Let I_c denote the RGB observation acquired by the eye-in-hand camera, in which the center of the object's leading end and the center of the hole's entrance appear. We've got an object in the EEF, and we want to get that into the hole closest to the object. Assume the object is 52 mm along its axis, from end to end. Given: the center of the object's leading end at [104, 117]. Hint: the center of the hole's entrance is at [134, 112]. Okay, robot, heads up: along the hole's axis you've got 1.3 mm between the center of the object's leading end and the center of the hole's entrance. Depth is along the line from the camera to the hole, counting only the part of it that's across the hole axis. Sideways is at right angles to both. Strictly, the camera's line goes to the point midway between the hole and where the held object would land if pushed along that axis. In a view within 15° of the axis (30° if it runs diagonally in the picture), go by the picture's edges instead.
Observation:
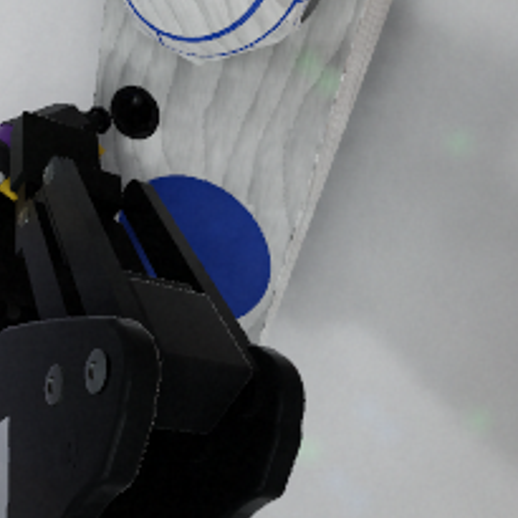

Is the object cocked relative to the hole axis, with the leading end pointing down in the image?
yes
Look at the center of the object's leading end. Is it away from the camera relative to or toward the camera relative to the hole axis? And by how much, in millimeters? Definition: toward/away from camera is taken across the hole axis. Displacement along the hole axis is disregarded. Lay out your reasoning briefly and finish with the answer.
Leading end at [104, 117], hole at [134, 112]
Gap along the axis ≈ 1.3 mm
Pushed straight in, it lands at [106, 116]
Its miss has a component of 25.7 px away from the camera
Scale that way ≈ 3.33 px/mm
Offset = 25.7 / 3.33 = 7.7 mm
Answer: away, 7.7 mm
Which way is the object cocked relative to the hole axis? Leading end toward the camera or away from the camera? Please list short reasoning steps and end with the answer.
Leading end at [104, 117]
30 mm back along its center line: [21, 151]
If it were straight, that would be at [34, 156]
The difference has a component of 9.2 px away from the camera
At about 3.34 px/mm, that's 9.2 / 3.34 = 2.8 mm
Its tail end leans asin(2.8 / 30) = 5° that way, so its leading end points toward the camera
Answer: toward
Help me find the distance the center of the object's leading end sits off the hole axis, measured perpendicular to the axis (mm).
8.2 mm
